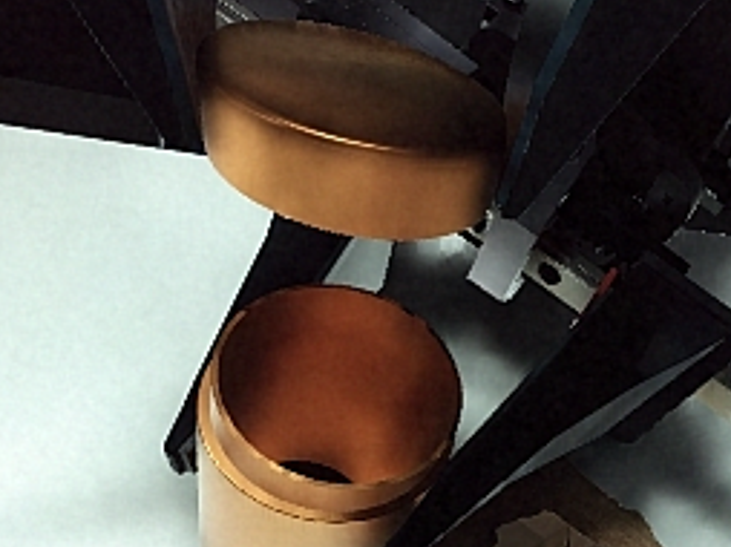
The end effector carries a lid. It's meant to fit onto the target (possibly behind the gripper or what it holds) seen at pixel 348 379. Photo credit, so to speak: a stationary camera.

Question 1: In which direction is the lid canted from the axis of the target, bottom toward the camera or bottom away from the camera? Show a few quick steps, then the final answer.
Bottom at (361, 165)
10 mm back along its center line: (366, 81)
If it were straight, that would be at (378, 96)
The difference has a component of 11.9 px away from the camera
At about 5.31 px/mm, that's 11.9 / 5.31 = 2.2 mm
Its tail end leans asin(2.2 / 10) = 13° that way, so its bottom points toward the camera
=> Toward
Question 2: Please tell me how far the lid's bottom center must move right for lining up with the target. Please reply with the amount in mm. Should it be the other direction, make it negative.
+5.5
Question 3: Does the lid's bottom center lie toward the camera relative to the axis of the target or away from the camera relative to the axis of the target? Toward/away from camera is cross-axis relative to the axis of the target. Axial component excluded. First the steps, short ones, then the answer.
Bottom at (361, 165), target at (348, 379)
Gap along the axis ≈ 15.1 mm
Pushed straight on, it lands at (341, 246)
Its miss has a component of 124.3 px away from the camera
Scale that way ≈ 5.8 px/mm
Offset = 124.3 / 5.8 = 21.4 mm
=> Away
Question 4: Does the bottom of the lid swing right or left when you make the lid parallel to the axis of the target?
Left
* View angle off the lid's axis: 64°
